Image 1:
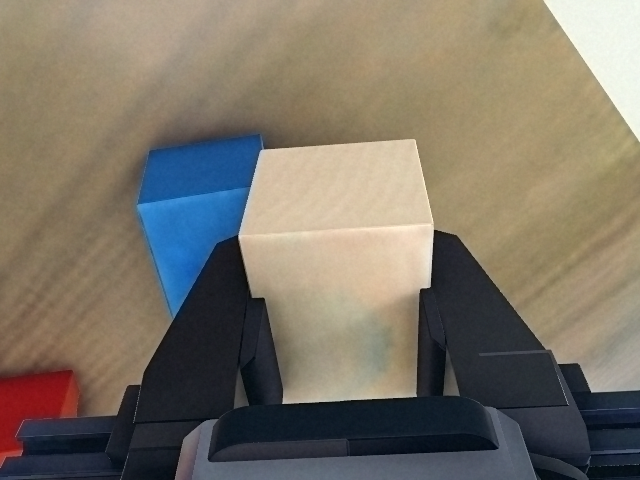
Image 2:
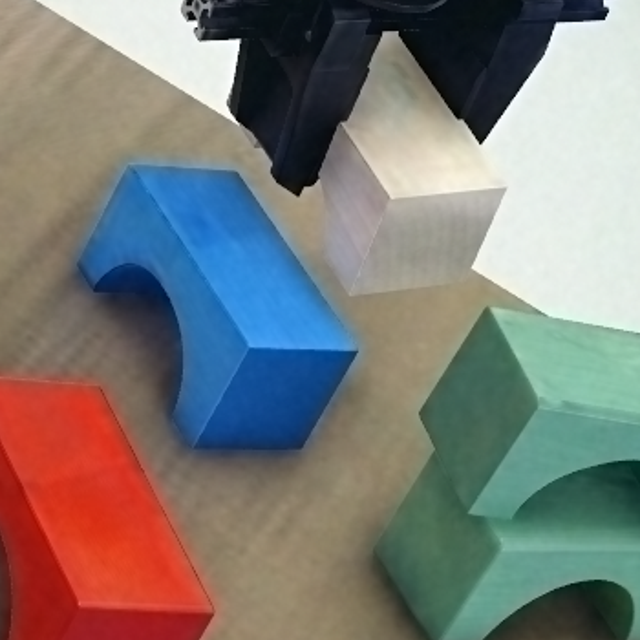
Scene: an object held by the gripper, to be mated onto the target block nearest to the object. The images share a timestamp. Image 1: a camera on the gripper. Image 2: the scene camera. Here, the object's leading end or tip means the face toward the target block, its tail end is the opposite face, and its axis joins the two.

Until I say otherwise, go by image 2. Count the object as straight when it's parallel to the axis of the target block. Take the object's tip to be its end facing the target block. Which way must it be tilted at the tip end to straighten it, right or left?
left

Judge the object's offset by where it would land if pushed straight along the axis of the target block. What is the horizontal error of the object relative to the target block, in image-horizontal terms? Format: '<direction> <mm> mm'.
right 12.4 mm

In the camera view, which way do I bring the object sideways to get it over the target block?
To the left

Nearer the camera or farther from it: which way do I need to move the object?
Nearer the camera.

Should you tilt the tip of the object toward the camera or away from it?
toward

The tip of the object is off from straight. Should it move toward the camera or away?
toward

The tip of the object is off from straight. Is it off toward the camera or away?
away
